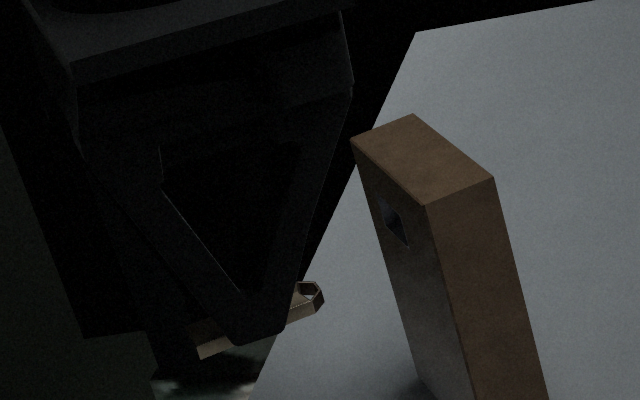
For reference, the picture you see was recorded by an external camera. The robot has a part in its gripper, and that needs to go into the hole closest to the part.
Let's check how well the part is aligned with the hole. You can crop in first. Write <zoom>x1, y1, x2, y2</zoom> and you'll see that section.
<zoom>100, 30, 470, 400</zoom>
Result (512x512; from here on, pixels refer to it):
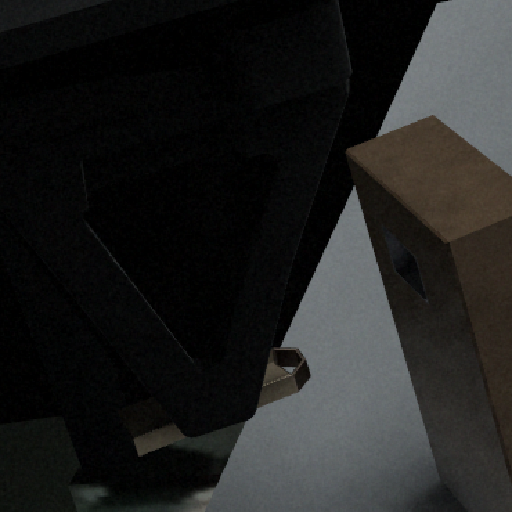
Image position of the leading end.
(304, 362)
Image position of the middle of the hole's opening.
(404, 264)
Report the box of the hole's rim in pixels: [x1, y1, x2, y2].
[382, 226, 427, 302]
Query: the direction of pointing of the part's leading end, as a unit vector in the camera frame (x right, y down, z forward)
[0.92, -0.36, 0.18]
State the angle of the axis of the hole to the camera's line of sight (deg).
77
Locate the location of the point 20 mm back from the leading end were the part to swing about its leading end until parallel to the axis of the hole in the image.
(211, 401)
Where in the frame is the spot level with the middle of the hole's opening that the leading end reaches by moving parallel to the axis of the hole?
(426, 311)
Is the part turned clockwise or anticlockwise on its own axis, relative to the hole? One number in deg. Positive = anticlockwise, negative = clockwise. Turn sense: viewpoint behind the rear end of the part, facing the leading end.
-4
